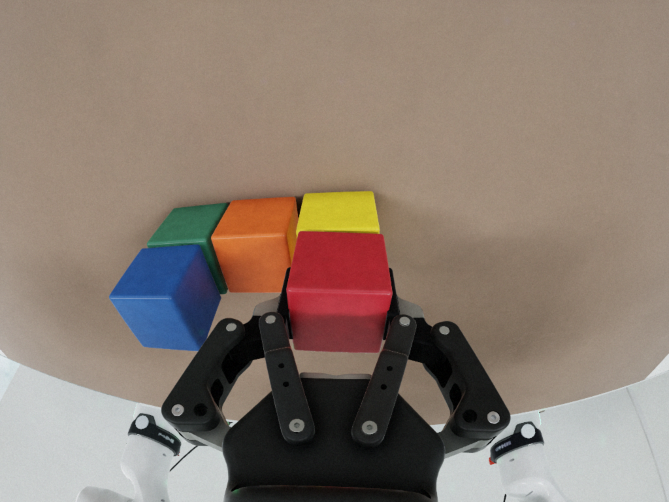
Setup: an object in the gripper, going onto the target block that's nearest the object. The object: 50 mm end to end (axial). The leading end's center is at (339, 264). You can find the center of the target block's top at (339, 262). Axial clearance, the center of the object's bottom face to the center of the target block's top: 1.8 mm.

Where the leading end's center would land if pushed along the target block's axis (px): (339, 262)

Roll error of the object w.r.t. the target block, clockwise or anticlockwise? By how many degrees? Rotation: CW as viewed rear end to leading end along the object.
4° clockwise
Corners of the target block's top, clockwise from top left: (295, 231), (379, 228), (377, 289), (304, 291)
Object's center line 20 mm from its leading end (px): (339, 286)

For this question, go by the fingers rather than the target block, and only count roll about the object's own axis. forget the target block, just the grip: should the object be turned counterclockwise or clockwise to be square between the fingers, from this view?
counterclockwise

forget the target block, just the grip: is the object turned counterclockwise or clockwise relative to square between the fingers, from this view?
clockwise
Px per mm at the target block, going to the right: 1.6
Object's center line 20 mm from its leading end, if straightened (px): (339, 286)
